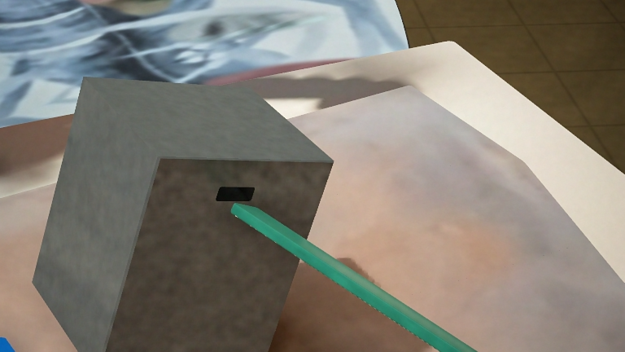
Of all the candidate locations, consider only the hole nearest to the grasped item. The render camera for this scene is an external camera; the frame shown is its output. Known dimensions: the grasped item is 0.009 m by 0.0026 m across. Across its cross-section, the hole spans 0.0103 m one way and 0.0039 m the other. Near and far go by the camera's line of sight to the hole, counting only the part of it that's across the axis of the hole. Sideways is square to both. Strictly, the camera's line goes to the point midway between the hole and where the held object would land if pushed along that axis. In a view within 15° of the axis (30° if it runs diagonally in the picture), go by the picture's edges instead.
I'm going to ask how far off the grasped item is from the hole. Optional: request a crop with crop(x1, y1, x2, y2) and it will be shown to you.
crop(210, 160, 340, 290)
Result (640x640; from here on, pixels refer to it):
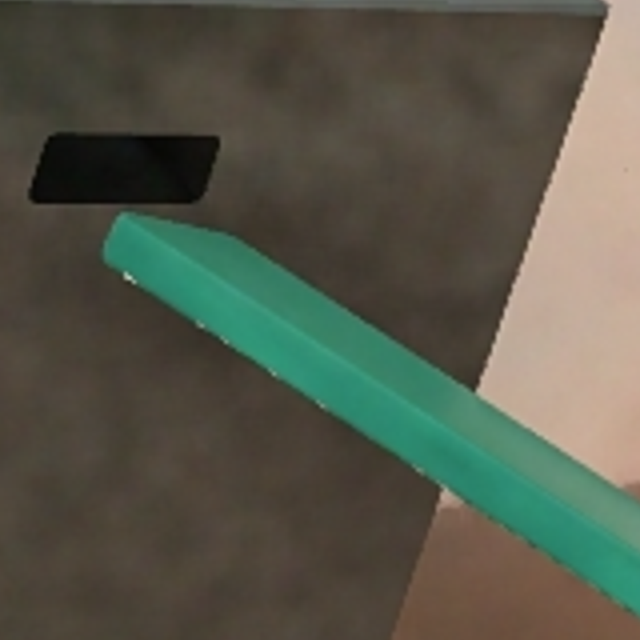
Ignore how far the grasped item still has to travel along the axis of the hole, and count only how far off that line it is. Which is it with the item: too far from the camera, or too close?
Too far from the camera, 1.3 mm.
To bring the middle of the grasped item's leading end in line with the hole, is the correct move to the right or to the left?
right
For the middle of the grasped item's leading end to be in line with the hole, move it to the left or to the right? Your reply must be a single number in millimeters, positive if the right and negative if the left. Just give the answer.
1.3
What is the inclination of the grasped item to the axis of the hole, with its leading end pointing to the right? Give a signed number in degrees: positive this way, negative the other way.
-10
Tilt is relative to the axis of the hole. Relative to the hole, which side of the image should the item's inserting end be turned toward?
Right
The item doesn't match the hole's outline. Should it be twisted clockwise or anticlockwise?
anticlockwise
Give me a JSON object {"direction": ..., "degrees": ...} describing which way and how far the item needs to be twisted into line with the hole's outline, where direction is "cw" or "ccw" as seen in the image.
{"direction": "ccw", "degrees": 15}
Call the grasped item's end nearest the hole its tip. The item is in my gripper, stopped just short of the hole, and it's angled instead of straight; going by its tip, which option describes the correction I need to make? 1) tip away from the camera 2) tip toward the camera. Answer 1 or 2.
1
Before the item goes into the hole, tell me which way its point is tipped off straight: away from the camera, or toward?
Toward
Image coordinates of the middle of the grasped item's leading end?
[156, 240]
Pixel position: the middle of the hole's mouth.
[125, 168]
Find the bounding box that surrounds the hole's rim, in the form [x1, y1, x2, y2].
[25, 133, 223, 203]
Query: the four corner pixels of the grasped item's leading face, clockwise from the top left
[111, 206], [223, 227], [200, 274], [88, 254]
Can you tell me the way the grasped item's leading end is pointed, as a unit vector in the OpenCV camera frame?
[-0.71, -0.43, 0.55]
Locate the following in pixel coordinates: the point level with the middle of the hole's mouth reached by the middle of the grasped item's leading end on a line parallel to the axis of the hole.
[119, 201]
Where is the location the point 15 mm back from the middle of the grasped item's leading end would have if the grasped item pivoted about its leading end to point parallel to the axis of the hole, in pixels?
[313, 401]
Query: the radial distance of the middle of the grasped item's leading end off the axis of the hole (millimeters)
1.8 mm
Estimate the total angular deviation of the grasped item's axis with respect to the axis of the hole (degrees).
14°
